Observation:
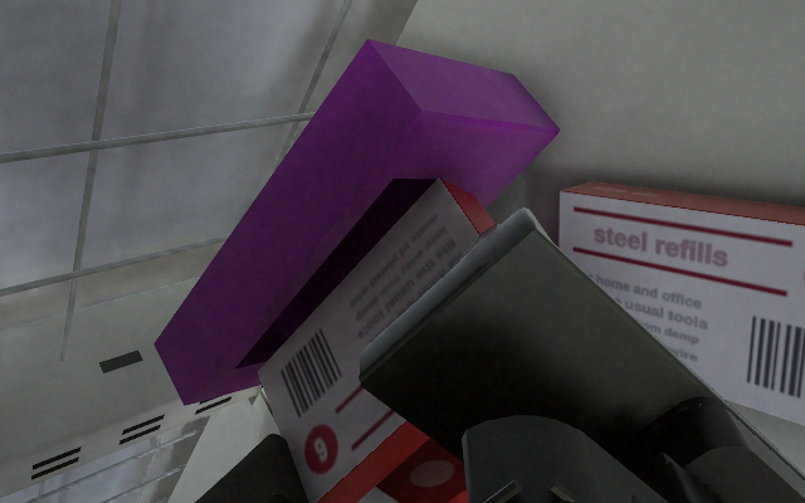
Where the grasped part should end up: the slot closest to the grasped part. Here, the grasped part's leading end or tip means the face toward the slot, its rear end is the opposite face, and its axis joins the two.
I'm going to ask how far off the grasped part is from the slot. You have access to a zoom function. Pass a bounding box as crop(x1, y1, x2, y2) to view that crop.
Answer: crop(170, 30, 550, 410)
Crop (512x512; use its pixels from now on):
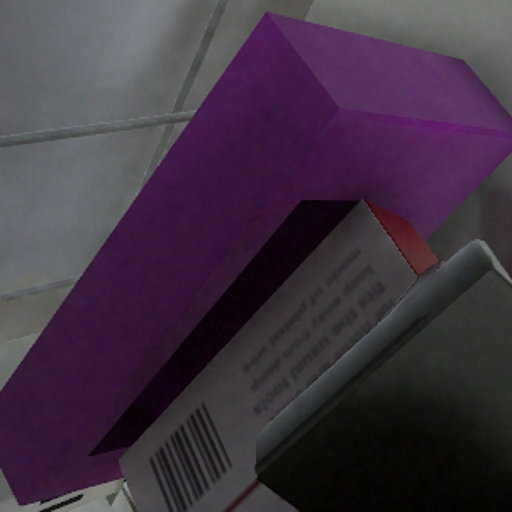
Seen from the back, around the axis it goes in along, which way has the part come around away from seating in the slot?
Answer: Clockwise
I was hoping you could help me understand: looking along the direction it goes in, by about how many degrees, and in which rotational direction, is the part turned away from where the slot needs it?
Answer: 10° clockwise
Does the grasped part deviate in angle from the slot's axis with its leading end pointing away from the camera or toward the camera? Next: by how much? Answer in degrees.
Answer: away, 15 degrees
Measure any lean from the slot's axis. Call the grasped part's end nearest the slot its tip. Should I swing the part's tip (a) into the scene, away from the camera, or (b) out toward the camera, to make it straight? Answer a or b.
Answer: b
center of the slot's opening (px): x=217, y=338
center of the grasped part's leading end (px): x=257, y=345
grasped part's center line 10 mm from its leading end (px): x=280, y=390
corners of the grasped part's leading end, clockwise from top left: x=362, y=196, x=410, y=221, x=171, y=467, x=116, y=460
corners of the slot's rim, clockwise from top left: x=301, y=199, x=367, y=200, x=154, y=440, x=86, y=457
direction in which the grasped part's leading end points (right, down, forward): [-0.41, -0.70, 0.58]
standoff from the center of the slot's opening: 4.9 mm
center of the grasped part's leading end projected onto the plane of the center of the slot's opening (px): x=243, y=323
